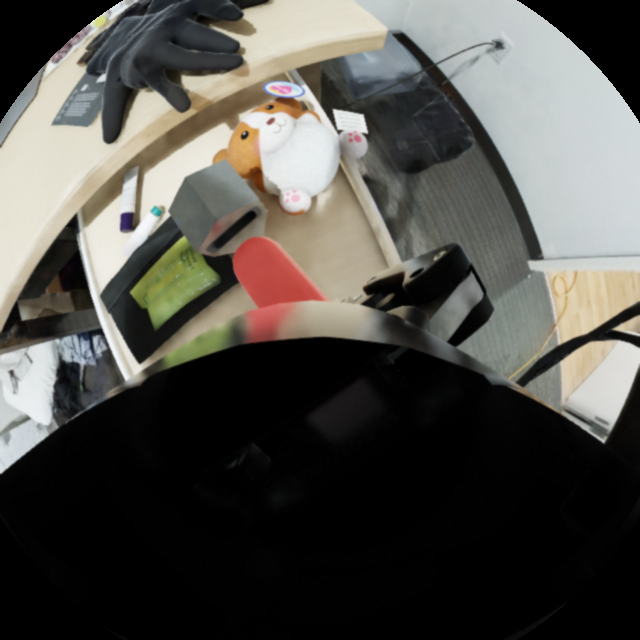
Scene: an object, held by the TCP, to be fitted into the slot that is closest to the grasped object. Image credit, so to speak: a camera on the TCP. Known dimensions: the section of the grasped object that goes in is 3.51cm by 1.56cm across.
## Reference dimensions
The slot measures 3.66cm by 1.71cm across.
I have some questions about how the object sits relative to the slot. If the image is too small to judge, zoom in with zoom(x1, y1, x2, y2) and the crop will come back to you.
zoom(180, 210, 310, 340)
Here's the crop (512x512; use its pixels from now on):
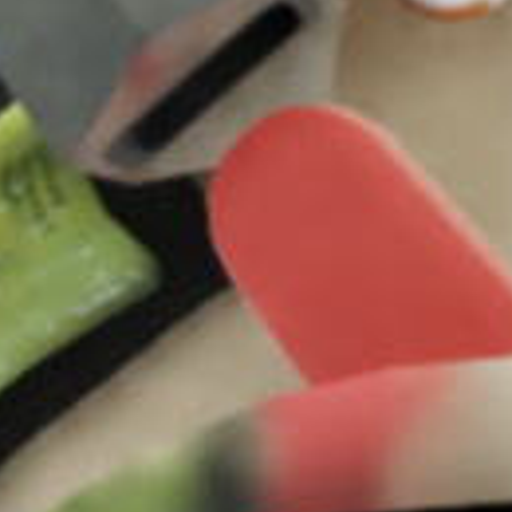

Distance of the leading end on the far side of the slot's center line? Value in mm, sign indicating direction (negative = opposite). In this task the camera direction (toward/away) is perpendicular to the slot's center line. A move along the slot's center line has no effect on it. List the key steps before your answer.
Leading end at (253, 135), slot at (213, 79)
Gap along the axis ≈ 11.9 mm
Pushed straight in, it lands at (214, 85)
Its miss has a component of 5.1 px further from the camera
Scale that way ≈ 2.05 px/mm
Offset = 5.1 / 2.05 = 2.5 mm
Answer: 2.5

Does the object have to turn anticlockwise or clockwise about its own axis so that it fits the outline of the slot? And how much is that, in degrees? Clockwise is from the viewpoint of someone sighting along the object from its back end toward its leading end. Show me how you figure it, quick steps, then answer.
Across its leading end, its midline runs from (219, 169) to (288, 100)
Matched to the slot, that would run from (214, 169) to (292, 102)
So it's rolled about 15° anticlockwise
Answer: 15° clockwise

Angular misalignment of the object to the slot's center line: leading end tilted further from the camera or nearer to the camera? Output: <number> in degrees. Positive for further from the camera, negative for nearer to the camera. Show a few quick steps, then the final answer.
If it were straight, the object would be seen about 72° from end-on
It's seen about 73° from end-on
Its back end leans 73 - 72 = 1° further from the camera, so its leading end points nearer to the camera
Answer: -1

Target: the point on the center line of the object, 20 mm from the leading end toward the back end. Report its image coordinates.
(323, 224)

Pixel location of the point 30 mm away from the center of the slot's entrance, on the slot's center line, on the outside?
(316, 212)

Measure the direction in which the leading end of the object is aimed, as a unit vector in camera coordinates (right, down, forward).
[-0.62, -0.78, -0.12]

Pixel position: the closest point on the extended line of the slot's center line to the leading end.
(252, 130)

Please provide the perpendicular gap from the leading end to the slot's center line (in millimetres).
2.5
